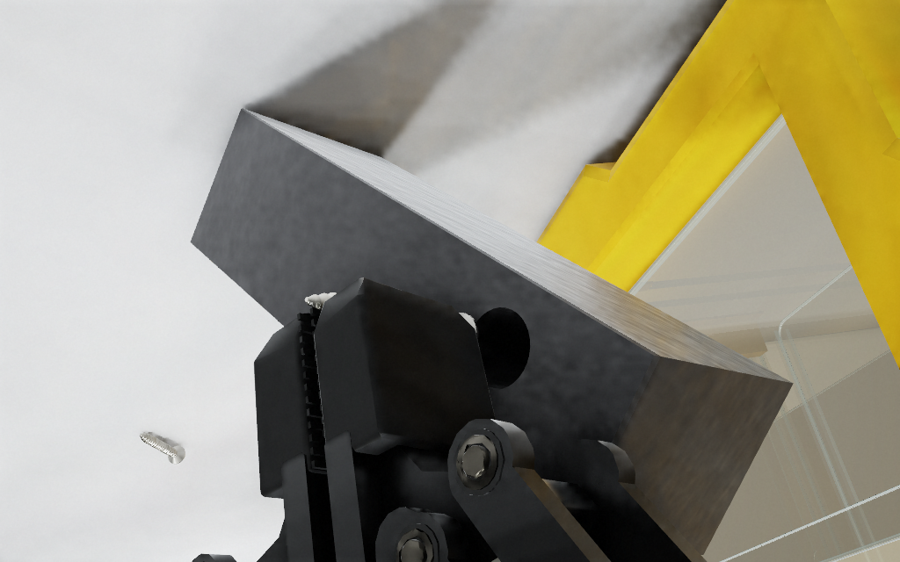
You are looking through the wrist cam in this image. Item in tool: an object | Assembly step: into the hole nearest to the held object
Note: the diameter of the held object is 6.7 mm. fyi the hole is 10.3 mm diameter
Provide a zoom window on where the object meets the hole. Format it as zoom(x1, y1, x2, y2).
zoom(220, 140, 570, 490)
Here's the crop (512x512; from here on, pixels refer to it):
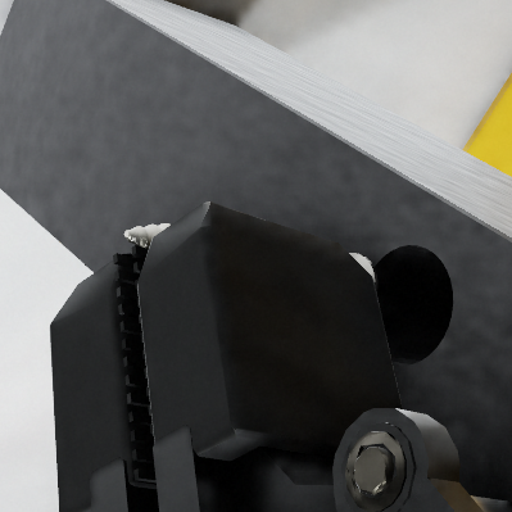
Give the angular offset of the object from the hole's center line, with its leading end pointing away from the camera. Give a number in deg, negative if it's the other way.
0
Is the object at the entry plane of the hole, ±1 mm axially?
yes
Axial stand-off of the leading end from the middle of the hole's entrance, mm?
0 mm
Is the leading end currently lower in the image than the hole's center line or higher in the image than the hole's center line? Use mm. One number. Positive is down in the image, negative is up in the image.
0
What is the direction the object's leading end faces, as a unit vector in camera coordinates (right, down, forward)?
[0.67, 0.21, 0.71]
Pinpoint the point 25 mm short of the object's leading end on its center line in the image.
(130, 234)
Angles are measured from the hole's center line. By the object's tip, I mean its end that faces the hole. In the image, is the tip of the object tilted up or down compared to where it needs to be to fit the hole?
down
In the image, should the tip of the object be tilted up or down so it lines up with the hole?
up
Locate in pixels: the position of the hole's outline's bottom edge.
(395, 364)
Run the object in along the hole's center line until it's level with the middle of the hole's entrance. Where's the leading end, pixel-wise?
(352, 291)
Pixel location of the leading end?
(350, 290)
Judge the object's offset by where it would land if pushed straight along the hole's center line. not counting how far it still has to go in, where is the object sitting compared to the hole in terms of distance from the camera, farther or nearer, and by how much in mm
farther, 6 mm
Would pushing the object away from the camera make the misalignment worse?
Yes
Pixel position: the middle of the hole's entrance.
(405, 304)
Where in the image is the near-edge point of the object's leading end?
(378, 295)
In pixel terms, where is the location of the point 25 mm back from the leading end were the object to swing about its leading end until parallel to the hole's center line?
(125, 250)
